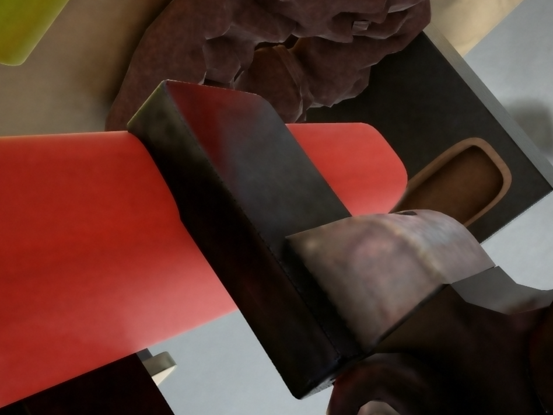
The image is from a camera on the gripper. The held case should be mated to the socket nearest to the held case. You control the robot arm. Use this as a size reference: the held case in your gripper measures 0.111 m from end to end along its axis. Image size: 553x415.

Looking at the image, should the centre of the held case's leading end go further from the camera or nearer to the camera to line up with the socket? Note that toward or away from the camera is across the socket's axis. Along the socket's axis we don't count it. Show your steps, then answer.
Leading end at (320, 208), socket at (443, 198)
Gap along the axis ≈ 108.0 mm
Pushed straight in, it lands at (456, 177)
Its miss has a component of 19.0 px nearer to the camera
Scale that way ≈ 2.82 px/mm
Offset = 19.0 / 2.82 = 6.7 mm
=> Further

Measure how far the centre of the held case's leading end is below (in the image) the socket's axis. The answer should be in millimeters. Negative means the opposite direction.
-6.0

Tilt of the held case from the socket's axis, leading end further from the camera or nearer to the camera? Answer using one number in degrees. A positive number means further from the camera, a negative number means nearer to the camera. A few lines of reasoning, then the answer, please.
If it were straight, the held case would be seen about 27° from end-on
It's seen about 27° from end-on
Its back end leans 27 - 27 = 0°
=> 0

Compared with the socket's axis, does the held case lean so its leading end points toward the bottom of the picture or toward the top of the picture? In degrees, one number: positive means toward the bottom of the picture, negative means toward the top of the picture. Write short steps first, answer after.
Leading end at (320, 208)
50 mm back along its center line: (169, 245)
If it were straight, that would be at (172, 241)
The difference has a component of 3.3 px toward the bottom of the picture
At about 6.74 px/mm, that's 3.3 / 6.74 = 0.5 mm
Its back end leans asin(0.5 / 50) = 1° that way, so its leading end points toward the top of the picture
=> -1
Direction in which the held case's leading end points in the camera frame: [0.49, -0.09, 0.87]
